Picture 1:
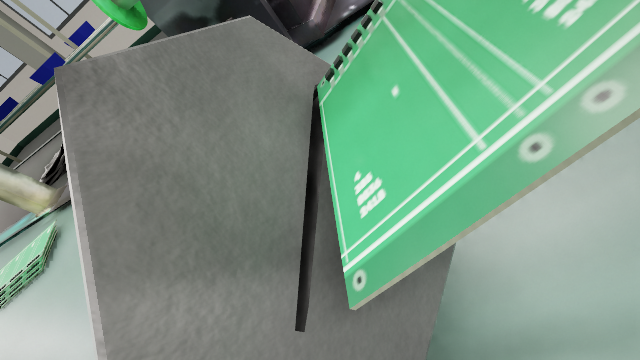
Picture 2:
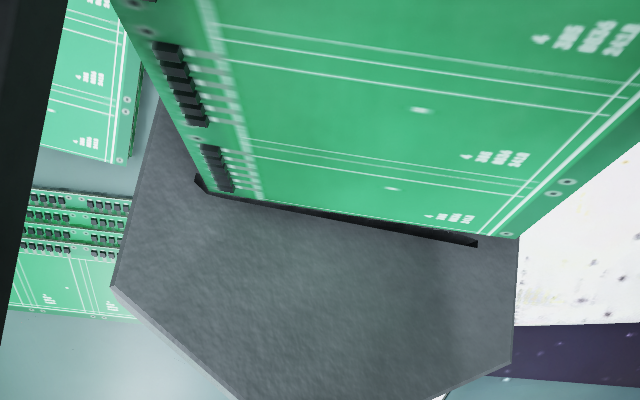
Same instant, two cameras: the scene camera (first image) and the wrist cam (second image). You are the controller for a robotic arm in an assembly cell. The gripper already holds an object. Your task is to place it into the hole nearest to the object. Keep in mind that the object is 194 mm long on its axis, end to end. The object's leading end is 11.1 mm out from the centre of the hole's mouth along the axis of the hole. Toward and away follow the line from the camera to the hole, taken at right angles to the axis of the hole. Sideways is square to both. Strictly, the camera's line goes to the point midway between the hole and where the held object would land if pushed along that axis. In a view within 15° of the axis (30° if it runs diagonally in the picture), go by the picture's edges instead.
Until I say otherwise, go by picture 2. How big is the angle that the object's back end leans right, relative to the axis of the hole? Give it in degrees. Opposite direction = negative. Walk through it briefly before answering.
Leading end at (360,213)
50 mm back along its center line: (380,134)
If it were straight, that would be at (450,152)
The difference has a component of 65.7 px left
At about 5.1 px/mm, that's 65.7 / 5.1 = 12.9 mm
Its back end leans asin(12.9 / 50) = 15° that way, so its leading end points right
So: -15

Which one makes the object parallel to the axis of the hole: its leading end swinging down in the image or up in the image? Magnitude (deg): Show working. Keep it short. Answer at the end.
Leading end at (360,213)
50 mm back along its center line: (380,134)
If it were straight, that would be at (450,152)
The difference has a component of 15.2 px up in the image
At about 5.2 px/mm, that's 15.2 / 5.2 = 2.9 mm
Its back end leans asin(2.9 / 50) = 3° that way, so its leading end points down in the image
So: 3° up

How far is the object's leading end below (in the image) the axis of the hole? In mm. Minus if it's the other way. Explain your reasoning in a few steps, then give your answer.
Leading end at (360,213), hole at (343,212)
Gap along the axis ≈ 11.1 mm
Pushed straight in, it lands at (347,222)
Its miss has a component of 10.1 px down in the image
Scale that way ≈ 3.52 px/mm
Offset = 10.1 / 3.52 = 2.9 mm
So: 2.9
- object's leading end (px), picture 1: (328,157)
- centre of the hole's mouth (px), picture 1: (315,175)
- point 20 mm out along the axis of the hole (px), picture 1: (358,138)
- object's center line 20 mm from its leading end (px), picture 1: (378,96)
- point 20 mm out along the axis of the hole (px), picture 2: (368,193)
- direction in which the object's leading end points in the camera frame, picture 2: [-0.01, 0.31, 0.95]
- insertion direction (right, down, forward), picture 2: [-0.26, 0.24, 0.93]
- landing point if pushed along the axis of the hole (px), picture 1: (307,176)

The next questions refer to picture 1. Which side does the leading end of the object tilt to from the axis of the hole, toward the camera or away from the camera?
toward

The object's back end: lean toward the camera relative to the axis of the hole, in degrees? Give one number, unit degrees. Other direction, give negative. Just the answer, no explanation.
-13
